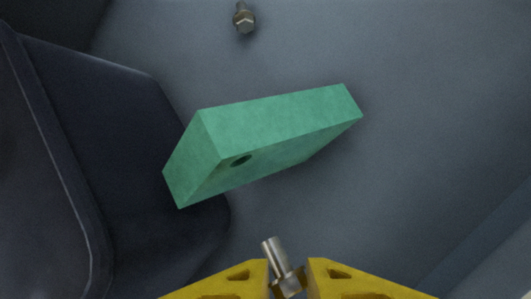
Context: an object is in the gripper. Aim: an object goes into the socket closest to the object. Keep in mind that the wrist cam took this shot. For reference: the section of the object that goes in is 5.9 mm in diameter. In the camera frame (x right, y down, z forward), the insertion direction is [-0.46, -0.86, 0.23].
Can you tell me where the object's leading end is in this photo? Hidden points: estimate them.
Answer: (268, 240)
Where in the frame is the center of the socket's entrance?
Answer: (240, 161)
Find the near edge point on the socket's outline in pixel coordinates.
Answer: (239, 158)
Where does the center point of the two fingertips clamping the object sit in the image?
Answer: (287, 273)
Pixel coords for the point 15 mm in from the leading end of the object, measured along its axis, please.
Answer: (291, 288)
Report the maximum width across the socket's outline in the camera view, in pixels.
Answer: 25 px
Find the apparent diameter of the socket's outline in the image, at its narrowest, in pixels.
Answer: 6 px
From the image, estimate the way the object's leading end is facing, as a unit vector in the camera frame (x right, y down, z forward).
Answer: [-0.44, -0.82, 0.36]
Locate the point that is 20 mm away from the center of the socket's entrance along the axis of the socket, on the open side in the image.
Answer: (270, 218)
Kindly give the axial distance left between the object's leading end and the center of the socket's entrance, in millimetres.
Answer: 25.3 mm
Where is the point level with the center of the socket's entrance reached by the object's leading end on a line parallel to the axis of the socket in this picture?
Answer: (232, 168)
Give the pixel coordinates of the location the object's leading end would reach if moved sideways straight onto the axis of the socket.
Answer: (278, 234)
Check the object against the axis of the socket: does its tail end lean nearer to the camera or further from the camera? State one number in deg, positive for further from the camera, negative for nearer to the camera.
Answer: -8
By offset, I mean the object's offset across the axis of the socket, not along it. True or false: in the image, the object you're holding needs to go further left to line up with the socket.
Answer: False
